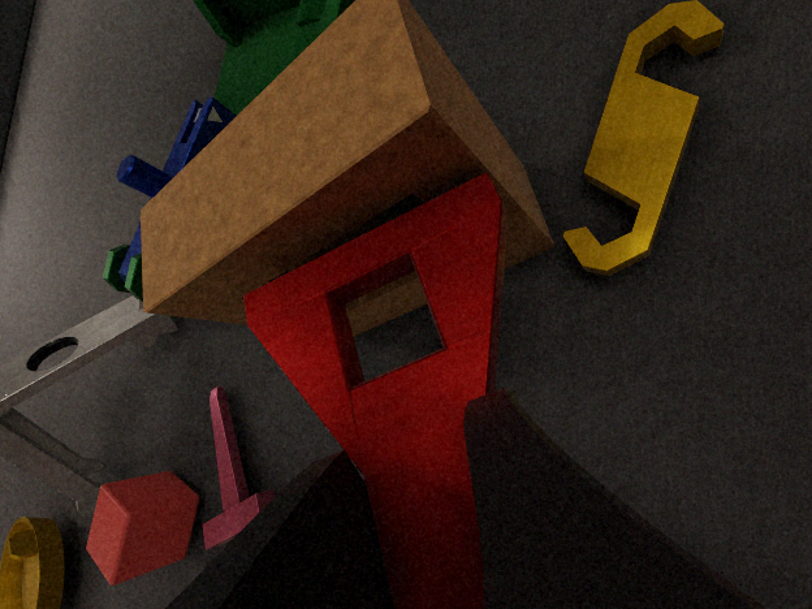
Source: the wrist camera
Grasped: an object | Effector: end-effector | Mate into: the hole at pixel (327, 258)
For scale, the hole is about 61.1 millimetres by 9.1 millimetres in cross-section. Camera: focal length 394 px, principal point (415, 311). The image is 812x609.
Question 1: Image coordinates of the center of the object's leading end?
(364, 245)

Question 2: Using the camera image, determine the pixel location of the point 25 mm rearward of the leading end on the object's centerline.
(395, 345)

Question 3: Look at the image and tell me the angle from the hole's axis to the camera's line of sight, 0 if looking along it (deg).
62.5

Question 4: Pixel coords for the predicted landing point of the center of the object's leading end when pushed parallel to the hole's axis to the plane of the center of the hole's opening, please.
(359, 220)

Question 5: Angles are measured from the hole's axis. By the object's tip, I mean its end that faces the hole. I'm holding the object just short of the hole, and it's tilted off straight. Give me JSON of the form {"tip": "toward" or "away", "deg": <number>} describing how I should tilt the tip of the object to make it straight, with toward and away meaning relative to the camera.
{"tip": "toward", "deg": 8.7}

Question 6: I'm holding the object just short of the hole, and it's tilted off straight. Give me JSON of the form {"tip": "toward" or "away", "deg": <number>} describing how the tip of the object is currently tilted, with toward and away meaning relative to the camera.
{"tip": "away", "deg": 8.7}

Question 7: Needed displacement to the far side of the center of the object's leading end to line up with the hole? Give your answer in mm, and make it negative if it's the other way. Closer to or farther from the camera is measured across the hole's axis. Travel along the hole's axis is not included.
15

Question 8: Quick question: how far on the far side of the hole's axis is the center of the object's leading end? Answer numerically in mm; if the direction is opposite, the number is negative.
-15

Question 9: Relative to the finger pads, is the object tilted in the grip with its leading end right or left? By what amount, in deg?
0.4° left

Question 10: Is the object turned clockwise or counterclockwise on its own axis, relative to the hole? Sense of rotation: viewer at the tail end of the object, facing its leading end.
Clockwise
